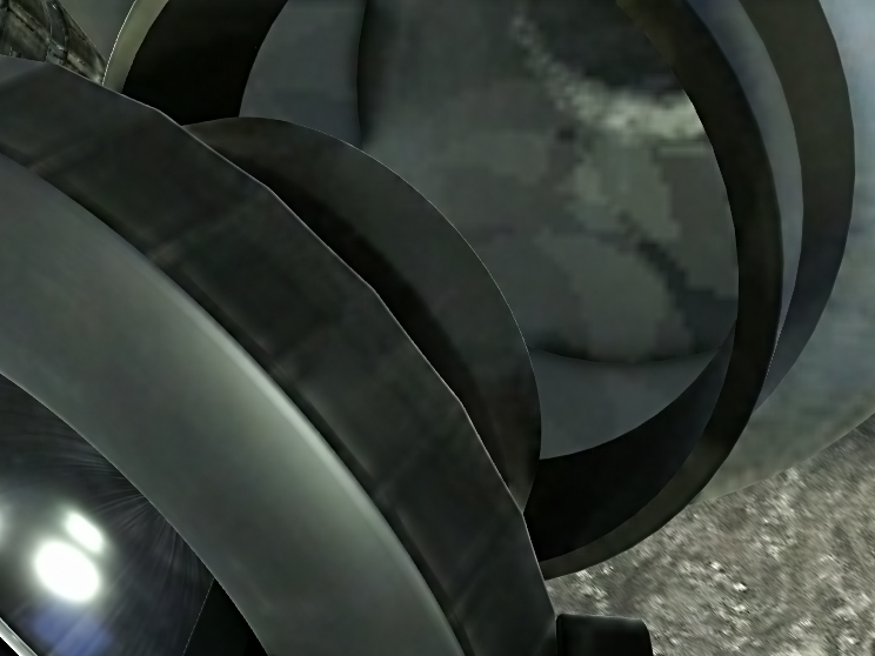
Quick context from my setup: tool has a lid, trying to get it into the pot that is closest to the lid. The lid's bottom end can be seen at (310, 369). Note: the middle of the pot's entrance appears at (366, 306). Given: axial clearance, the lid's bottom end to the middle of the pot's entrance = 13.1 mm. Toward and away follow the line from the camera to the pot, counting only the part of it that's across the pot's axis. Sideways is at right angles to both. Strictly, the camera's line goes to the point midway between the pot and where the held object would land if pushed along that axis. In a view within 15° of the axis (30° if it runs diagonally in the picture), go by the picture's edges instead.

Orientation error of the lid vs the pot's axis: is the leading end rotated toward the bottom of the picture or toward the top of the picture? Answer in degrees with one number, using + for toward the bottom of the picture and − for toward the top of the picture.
-1

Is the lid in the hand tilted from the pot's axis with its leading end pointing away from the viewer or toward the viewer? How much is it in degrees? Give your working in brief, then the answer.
If it were straight, the lid would be seen about 42° from end-on
It's seen about 51° from end-on
Its back end leans 51 - 42 = 9° away from the viewer, so its leading end points toward the viewer
So: 9° toward

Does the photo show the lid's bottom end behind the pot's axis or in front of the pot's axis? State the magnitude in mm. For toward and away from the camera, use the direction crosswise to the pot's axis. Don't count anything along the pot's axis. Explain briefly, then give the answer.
Leading end at (310, 369), pot at (366, 306)
Gap along the axis ≈ 13.1 mm
Pushed straight in, it lands at (356, 329)
Its miss has a component of 23.0 px away from the viewer
Scale that way ≈ 5.78 px/mm
Offset = 23.0 / 5.78 = 4.0 mm
So: 4.0 mm behind

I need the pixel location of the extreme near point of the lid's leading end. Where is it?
(470, 237)

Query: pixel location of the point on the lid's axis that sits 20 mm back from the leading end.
(209, 459)

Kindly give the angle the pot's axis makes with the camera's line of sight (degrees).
35

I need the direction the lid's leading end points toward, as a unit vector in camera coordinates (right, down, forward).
[0.56, -0.58, 0.59]

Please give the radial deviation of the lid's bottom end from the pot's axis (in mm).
4.3
